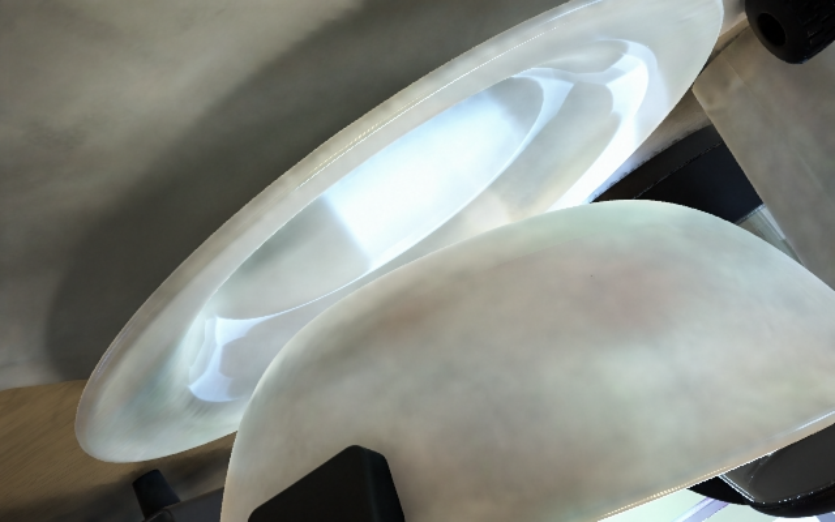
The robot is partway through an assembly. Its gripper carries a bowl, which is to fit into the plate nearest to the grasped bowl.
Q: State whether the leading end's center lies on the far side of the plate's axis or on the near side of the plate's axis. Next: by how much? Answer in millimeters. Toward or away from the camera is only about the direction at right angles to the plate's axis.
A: near side, 17 mm
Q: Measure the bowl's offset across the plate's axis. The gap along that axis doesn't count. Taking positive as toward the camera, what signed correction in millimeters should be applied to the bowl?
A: -17 mm
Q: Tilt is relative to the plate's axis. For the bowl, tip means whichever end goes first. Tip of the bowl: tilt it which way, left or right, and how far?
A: 12.8° to the left
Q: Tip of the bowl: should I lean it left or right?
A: Left.
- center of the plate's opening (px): (441, 237)
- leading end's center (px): (465, 274)
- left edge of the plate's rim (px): (197, 407)
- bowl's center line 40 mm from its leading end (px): (537, 452)
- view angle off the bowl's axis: 79.5°
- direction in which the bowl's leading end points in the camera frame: [-0.35, -0.91, 0.22]
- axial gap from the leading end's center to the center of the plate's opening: 13 mm
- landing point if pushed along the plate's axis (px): (431, 224)
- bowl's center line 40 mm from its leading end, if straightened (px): (575, 432)
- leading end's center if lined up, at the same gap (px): (472, 282)
